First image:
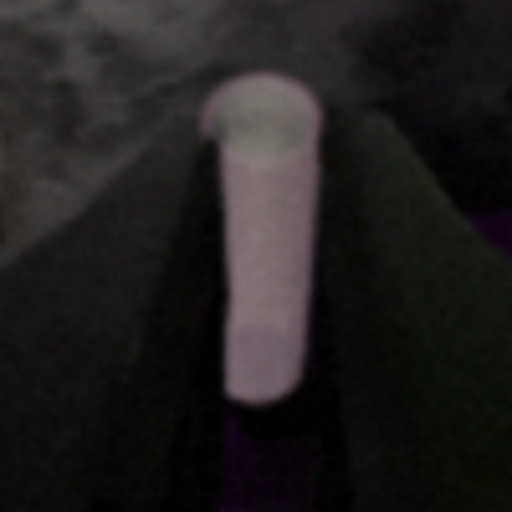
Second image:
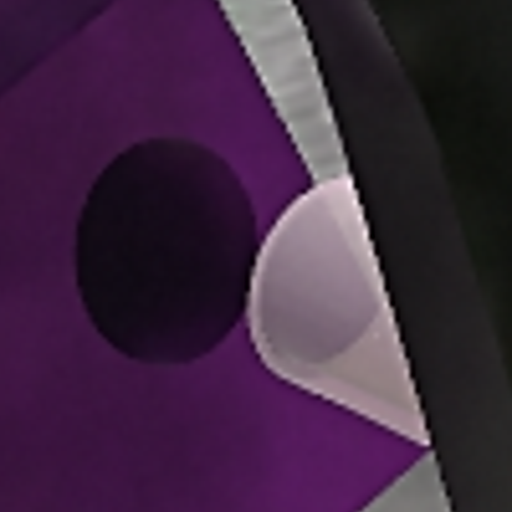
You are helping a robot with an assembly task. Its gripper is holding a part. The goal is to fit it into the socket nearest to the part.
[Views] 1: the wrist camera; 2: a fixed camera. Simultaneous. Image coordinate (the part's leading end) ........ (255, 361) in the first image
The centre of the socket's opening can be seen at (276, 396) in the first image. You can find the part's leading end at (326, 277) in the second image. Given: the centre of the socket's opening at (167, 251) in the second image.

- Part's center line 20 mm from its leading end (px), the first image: (258, 256)
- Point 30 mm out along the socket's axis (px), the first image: (284, 335)
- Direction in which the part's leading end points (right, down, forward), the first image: [0.06, 0.68, 0.73]
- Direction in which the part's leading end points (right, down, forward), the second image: [-0.70, -0.29, 0.65]
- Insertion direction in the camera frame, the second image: [-0.64, -0.01, 0.77]
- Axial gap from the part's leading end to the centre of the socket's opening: 8.5 mm
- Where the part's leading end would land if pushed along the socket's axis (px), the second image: (219, 271)
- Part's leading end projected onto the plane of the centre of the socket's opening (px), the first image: (254, 377)

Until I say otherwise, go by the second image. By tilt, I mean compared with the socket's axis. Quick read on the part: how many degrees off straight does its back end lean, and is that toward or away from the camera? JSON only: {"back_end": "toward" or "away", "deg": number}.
{"back_end": "away", "deg": 8.7}

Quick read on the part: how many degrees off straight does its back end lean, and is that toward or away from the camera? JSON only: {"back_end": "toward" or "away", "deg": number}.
{"back_end": "away", "deg": 8.7}

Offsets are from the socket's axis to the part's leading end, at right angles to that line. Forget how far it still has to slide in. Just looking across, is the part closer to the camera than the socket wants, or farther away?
farther away

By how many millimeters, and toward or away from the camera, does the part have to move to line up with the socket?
3.2 mm toward the camera.

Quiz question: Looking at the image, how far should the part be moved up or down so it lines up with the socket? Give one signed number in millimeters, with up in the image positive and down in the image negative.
+0.8 mm

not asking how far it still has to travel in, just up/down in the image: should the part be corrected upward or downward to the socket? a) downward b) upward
b

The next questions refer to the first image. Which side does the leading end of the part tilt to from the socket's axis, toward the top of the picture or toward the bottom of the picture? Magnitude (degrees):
17.8 deg down

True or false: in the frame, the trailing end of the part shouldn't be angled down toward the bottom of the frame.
False
